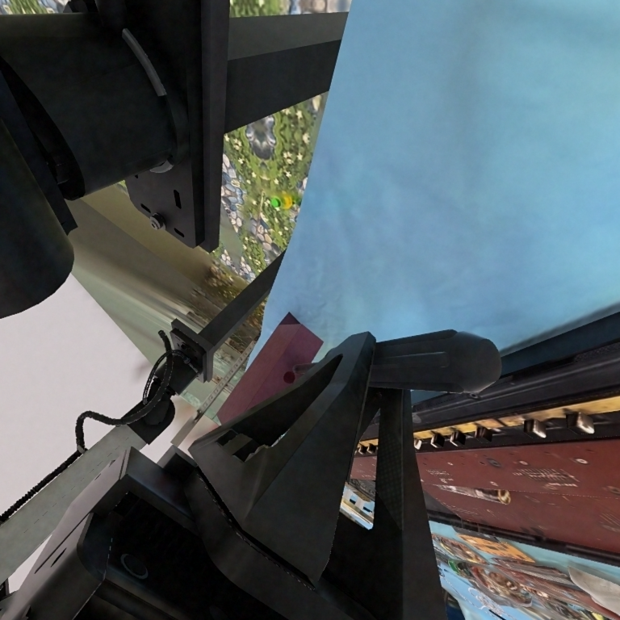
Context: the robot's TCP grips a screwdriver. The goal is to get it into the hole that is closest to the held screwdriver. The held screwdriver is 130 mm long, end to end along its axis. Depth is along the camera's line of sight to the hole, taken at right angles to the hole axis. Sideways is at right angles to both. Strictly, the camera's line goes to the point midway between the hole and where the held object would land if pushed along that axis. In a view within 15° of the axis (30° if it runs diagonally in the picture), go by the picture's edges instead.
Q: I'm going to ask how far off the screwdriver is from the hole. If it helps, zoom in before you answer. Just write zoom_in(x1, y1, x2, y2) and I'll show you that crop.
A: zoom_in(240, 330, 340, 430)
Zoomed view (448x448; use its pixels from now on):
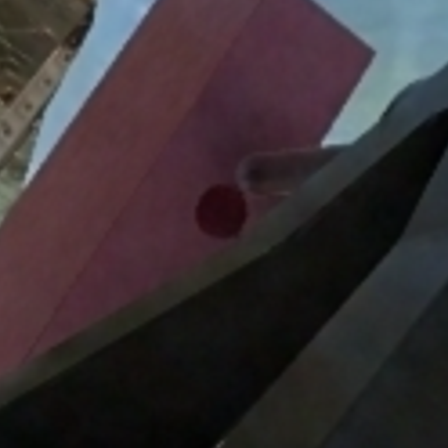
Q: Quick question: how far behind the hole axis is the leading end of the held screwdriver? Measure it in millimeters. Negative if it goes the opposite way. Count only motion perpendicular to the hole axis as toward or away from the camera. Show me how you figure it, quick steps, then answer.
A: Leading end at [250, 175], hole at [221, 212]
Gap along the axis ≈ 1.7 mm
Pushed straight in, it lands at [246, 173]
Its miss has a component of 10.2 px away from the viewer
Scale that way ≈ 5.83 px/mm
Offset = 10.2 / 5.83 = 1.7 mm
So: +1.7
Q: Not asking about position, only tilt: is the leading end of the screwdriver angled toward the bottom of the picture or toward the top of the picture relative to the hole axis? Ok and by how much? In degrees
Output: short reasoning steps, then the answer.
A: Leading end at [250, 175]
20 mm back along its center line: [311, 172]
If it were straight, that would be at [309, 193]
The difference has a component of 21.2 px toward the top of the picture
At about 7.28 px/mm, that's 21.2 / 7.28 = 2.9 mm
Its tail end leans asin(2.9 / 20) = 8° that way, so its leading end points toward the bottom of the picture
So: down, 8 degrees
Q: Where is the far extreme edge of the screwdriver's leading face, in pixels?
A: [268, 181]
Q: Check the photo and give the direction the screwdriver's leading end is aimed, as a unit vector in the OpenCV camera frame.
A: [-0.47, 0.21, 0.85]
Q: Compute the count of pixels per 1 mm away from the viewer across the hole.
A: 5.9
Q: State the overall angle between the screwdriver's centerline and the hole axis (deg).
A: 9 degrees
